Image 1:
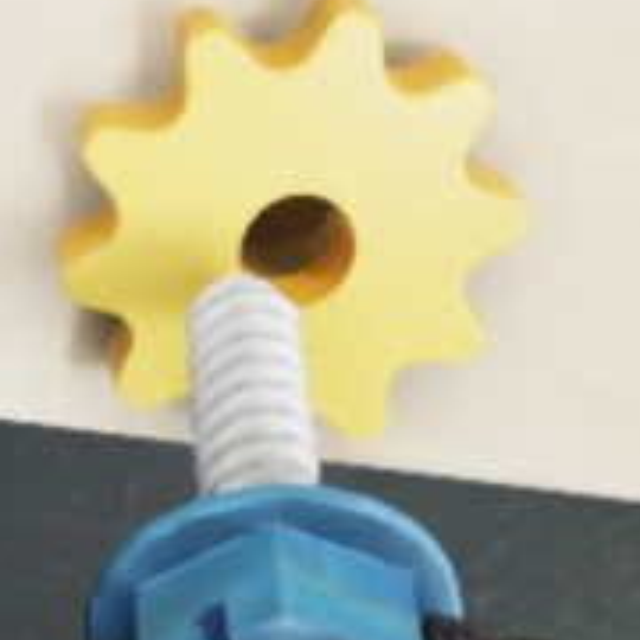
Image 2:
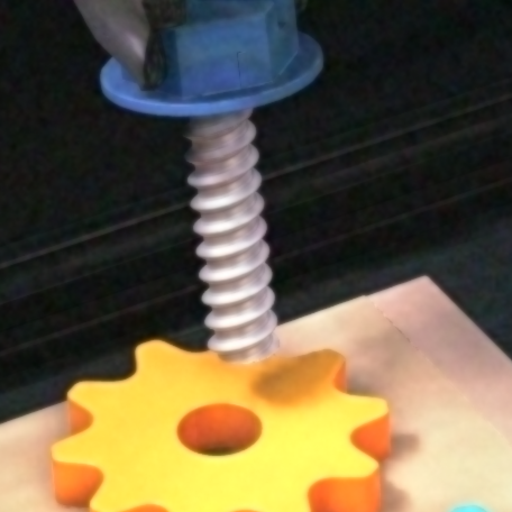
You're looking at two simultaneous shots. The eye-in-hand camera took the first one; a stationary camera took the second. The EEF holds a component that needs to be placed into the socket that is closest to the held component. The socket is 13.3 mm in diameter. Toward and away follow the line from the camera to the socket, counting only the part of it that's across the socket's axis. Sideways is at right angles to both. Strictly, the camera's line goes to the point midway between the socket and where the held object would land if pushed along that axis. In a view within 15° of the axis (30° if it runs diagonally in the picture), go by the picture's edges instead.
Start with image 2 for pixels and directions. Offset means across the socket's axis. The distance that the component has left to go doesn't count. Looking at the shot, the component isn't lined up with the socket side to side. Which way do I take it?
Left

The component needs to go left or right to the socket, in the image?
Left

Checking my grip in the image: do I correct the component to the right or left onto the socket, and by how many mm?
Left, 5.0 mm

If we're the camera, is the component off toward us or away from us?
away from us

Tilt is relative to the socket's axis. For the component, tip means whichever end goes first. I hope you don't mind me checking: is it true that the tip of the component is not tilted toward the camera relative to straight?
No

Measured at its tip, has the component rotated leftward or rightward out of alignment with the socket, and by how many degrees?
Rightward, 3°
